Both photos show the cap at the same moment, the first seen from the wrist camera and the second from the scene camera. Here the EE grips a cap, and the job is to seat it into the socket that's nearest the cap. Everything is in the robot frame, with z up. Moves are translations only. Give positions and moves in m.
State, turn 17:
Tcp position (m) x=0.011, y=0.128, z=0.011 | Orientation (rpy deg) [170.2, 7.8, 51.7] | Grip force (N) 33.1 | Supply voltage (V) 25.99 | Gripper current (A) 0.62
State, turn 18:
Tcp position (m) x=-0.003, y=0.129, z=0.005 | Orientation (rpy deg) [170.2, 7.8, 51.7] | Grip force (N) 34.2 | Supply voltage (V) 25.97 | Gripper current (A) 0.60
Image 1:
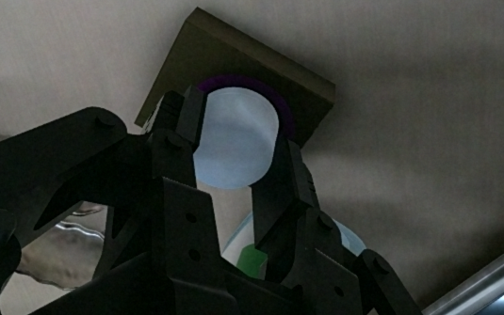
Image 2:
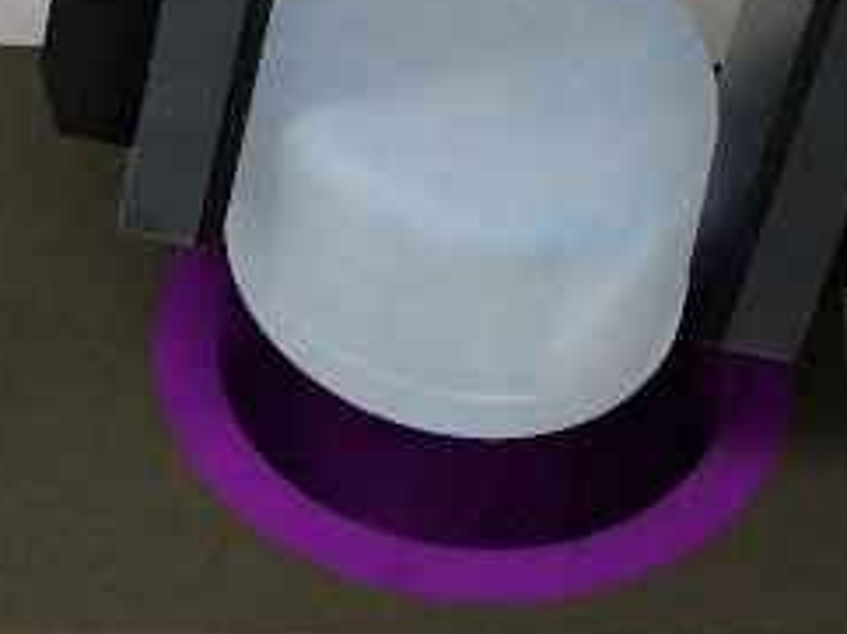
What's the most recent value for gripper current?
0.60 A
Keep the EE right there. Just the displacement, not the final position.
x=0.000, y=0.000, z=0.000
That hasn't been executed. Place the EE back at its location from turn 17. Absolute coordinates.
x=0.011, y=0.128, z=0.011
